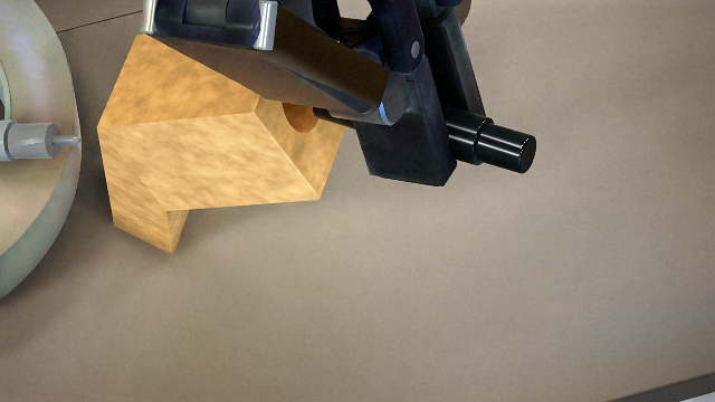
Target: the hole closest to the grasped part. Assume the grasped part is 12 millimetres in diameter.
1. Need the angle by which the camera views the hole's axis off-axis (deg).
57°
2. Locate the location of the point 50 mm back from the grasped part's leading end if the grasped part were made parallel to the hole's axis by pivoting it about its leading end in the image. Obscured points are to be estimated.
[499, 77]
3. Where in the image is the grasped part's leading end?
[323, 95]
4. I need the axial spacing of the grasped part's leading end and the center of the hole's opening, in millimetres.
6.5 mm
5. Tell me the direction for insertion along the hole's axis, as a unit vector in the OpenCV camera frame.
[-0.84, 0.06, 0.54]
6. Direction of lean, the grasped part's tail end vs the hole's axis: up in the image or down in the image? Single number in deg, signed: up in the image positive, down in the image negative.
-20
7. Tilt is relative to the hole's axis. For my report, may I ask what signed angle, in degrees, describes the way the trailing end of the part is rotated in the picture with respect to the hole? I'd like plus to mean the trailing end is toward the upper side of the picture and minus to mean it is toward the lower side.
-20°
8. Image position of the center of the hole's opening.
[301, 97]
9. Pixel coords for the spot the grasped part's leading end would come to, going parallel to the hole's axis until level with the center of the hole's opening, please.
[301, 97]
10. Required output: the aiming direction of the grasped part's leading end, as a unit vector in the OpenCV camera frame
[-0.88, -0.27, 0.40]
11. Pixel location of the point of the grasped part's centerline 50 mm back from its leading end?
[504, 147]
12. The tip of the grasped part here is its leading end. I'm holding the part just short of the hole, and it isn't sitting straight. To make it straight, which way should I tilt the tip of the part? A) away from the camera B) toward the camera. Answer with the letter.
A
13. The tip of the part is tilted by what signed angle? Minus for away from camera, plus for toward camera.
+6°
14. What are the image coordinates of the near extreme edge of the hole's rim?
[281, 99]
